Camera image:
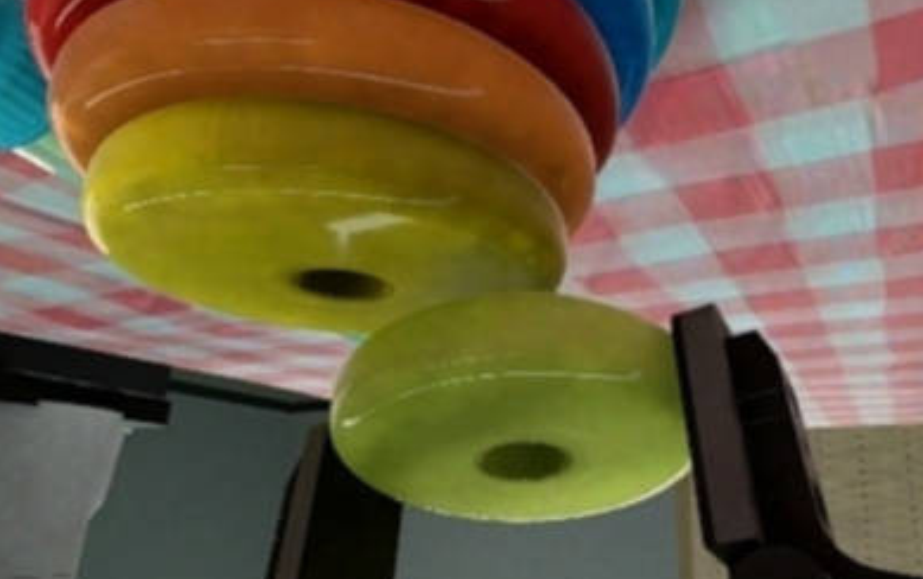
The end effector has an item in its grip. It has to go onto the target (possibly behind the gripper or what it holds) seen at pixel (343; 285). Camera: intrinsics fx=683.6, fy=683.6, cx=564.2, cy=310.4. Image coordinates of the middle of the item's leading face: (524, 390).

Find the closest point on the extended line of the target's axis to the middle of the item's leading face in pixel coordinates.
(333, 371)
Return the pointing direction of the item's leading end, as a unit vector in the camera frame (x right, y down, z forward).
[-0.03, -0.80, 0.60]
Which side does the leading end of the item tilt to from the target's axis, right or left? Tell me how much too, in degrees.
Right, 1.2°
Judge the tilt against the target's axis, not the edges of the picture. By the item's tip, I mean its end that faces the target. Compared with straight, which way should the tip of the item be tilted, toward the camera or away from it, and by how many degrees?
Toward the camera, 19.7°
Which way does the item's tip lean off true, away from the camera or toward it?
Away
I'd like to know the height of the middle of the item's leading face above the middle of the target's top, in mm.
14.8 mm
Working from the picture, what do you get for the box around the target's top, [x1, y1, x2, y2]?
[95, 187, 554, 339]
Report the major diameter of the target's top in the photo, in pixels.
463 px
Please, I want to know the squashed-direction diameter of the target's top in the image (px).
141 px
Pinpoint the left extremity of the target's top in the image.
(110, 268)
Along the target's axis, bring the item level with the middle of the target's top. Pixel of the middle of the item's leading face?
(526, 314)
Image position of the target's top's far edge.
(361, 338)
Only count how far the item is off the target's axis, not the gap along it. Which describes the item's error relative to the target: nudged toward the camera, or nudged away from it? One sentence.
It's nudged away from the camera.
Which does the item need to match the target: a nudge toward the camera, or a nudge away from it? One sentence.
It needs a nudge toward the camera.
